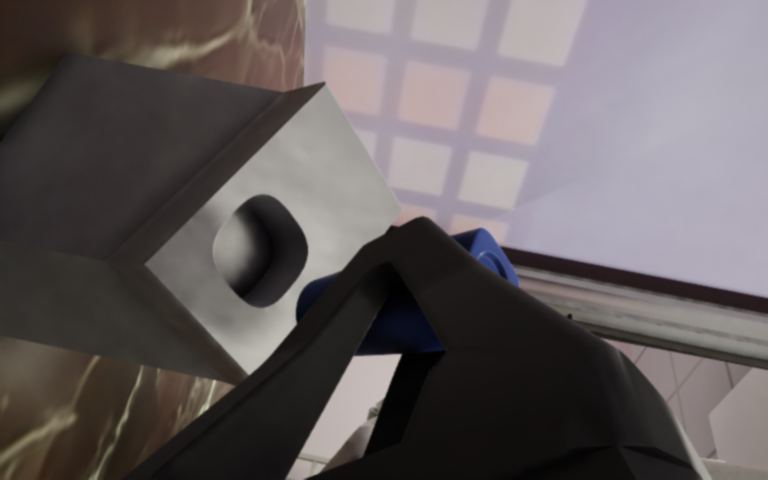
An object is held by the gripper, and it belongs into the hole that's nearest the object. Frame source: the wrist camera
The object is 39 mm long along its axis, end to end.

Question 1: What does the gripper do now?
Swing the object's tail end 14° toward the bottom of the picture and 4° toward the viewer, pivoting on its leading end. Move the object 12.6 mm toward the top of the picture and 6.7 mm toward the viewer. Then slide it straight in.
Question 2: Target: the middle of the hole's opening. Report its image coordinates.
(263, 251)
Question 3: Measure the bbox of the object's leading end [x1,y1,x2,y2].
[294, 279, 351, 358]
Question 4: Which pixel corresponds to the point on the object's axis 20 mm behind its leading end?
(401, 302)
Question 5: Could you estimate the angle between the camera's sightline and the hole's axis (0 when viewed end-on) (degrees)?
35°
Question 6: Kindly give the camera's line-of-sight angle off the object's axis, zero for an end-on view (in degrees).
46°
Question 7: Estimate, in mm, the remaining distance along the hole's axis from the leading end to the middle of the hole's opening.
14.0 mm
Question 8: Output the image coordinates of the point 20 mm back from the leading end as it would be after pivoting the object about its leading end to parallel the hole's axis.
(396, 328)
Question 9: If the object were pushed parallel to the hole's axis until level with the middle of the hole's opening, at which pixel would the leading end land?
(282, 311)
